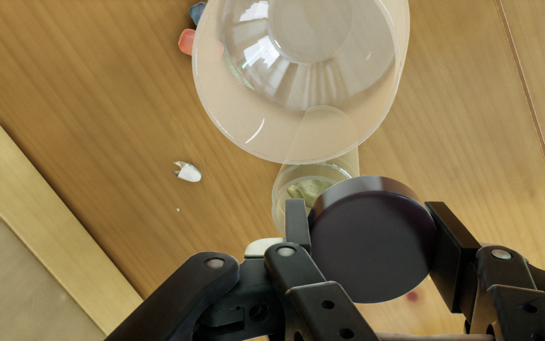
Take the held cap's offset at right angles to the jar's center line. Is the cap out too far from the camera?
No

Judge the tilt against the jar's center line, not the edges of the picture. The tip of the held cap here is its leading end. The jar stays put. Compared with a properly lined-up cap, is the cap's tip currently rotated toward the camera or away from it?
The tip is rotated 3° away from the camera.

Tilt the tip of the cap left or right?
Right

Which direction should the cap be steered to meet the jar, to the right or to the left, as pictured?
It should be steered to the left.

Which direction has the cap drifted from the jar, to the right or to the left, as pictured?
It has drifted to the right.
